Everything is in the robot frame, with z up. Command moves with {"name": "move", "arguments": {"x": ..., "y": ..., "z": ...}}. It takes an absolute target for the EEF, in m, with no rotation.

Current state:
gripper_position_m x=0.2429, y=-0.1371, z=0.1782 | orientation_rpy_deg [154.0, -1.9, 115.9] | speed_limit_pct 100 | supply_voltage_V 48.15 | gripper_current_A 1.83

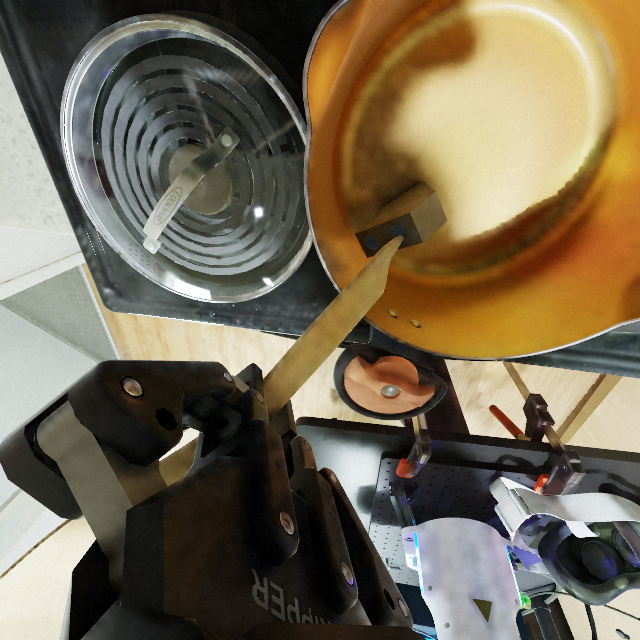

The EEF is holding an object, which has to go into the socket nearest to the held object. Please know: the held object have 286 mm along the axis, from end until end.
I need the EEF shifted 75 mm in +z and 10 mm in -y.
{"name": "move", "arguments": {"x": 0.2429, "y": -0.1471, "z": 0.2532}}
